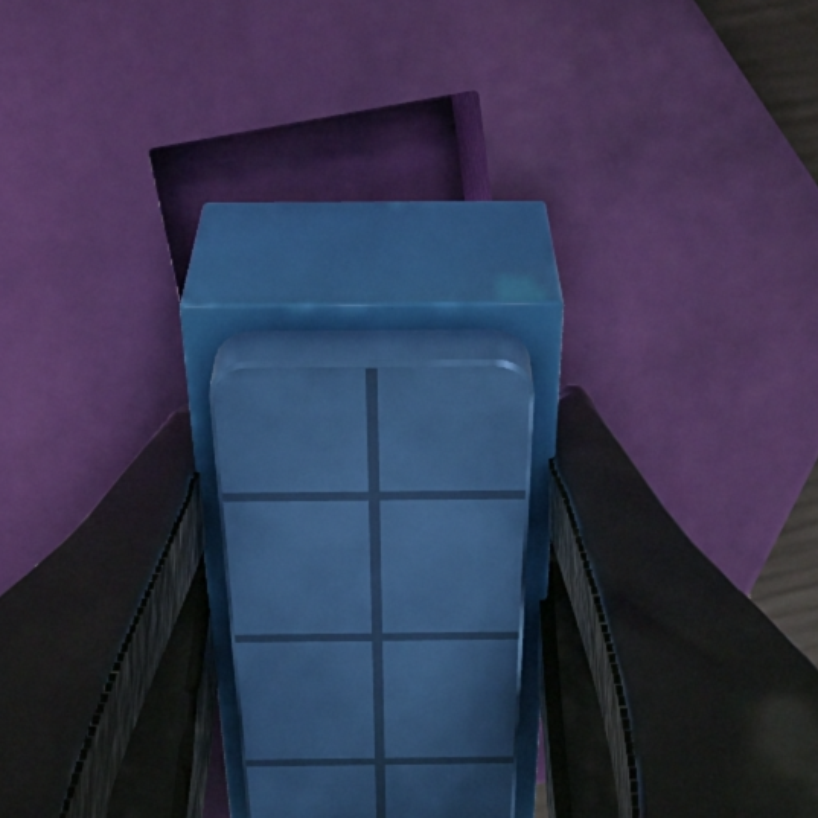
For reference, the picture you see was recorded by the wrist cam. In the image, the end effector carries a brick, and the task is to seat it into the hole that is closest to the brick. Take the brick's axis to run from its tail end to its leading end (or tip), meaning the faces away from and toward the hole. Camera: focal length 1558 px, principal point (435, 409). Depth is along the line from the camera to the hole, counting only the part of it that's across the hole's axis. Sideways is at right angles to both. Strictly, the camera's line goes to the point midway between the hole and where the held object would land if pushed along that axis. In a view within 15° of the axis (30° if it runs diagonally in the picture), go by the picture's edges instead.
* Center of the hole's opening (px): (364, 415)
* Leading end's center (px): (379, 478)
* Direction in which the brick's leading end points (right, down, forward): [-0.02, -0.55, 0.83]
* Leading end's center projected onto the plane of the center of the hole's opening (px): (364, 442)
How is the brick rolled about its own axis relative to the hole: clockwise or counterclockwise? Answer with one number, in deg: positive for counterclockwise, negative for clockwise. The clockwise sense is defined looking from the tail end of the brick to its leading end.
-7
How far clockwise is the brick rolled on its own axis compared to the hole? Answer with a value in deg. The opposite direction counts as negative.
+7
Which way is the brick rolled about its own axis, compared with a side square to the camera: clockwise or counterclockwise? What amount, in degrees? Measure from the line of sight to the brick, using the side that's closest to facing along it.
1° counterclockwise
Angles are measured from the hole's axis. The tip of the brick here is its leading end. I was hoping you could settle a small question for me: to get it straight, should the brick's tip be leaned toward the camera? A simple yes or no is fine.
No
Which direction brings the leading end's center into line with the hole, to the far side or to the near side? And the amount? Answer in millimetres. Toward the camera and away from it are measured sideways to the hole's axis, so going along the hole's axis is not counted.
3 mm to the near side
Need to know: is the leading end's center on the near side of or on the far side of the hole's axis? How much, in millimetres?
3 mm to the far side
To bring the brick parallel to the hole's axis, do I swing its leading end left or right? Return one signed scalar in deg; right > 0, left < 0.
-14
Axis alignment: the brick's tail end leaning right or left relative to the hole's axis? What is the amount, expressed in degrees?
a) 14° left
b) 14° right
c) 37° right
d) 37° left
a
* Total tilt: 15°
